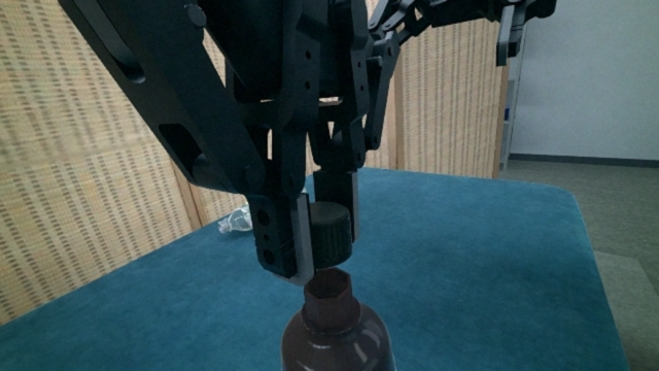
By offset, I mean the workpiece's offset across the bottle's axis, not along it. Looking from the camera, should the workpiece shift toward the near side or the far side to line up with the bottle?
Far side
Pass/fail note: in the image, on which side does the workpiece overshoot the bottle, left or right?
Left
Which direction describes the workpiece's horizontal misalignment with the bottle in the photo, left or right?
Left
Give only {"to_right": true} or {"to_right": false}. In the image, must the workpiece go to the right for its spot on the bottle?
{"to_right": true}
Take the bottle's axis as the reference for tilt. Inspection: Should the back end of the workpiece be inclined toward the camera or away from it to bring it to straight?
The back end should be inclined 4° toward the camera.
